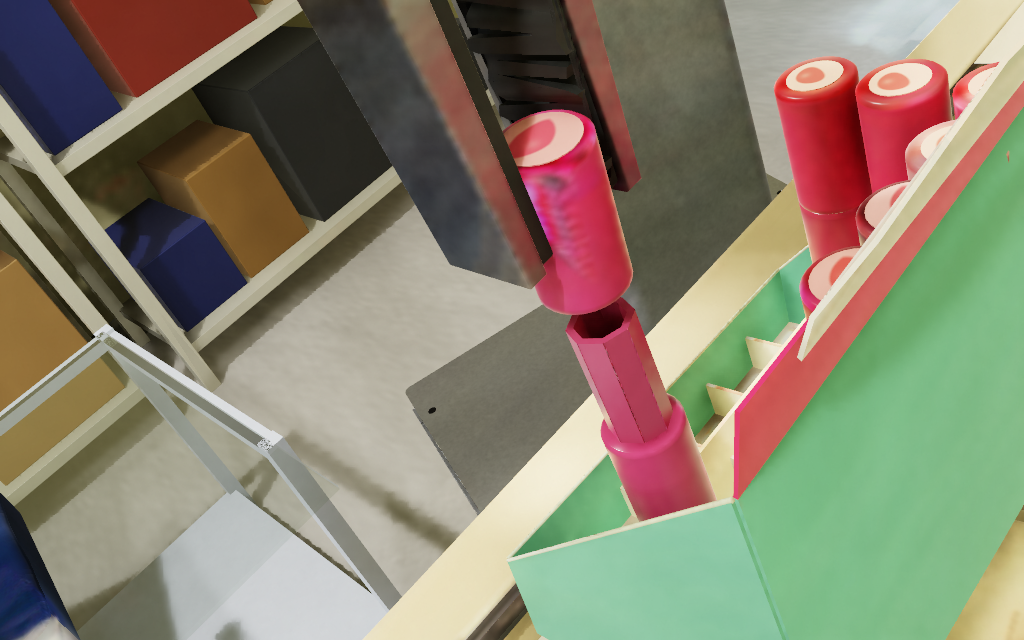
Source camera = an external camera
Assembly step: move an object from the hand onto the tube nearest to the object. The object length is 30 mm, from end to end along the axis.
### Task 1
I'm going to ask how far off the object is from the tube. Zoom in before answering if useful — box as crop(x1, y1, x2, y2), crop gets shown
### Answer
crop(390, 90, 710, 410)
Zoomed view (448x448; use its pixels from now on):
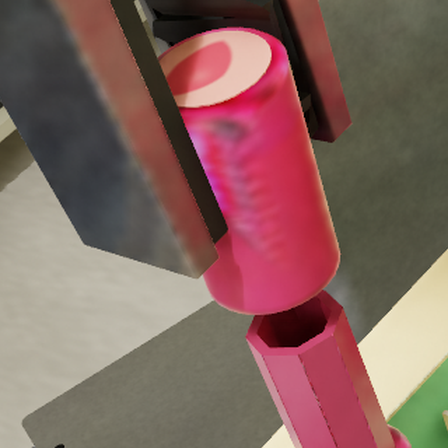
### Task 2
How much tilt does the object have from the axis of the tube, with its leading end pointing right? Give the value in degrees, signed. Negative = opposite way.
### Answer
-4
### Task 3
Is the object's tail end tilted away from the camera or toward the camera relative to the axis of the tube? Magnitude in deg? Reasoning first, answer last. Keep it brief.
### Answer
If it were straight, the object would be seen about 54° from end-on
It's seen about 49° from end-on
Its tail end leans 54 - 49 = 5° toward the camera, so its leading end points away from the camera
Answer: 5° toward
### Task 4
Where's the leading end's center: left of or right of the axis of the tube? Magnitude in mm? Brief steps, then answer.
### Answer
Leading end at (273, 268), tube at (293, 322)
Gap along the axis ≈ 8.9 mm
Pushed straight on, it lands at (294, 321)
Its miss has a component of 1.5 px right
Scale that way ≈ 7.88 px/mm
Offset = 1.5 / 7.88 = 0.2 mm
Answer: 0.2 mm right
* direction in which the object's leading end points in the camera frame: [0.28, 0.70, 0.66]
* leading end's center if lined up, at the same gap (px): (272, 269)
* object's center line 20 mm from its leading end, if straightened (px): (219, 137)
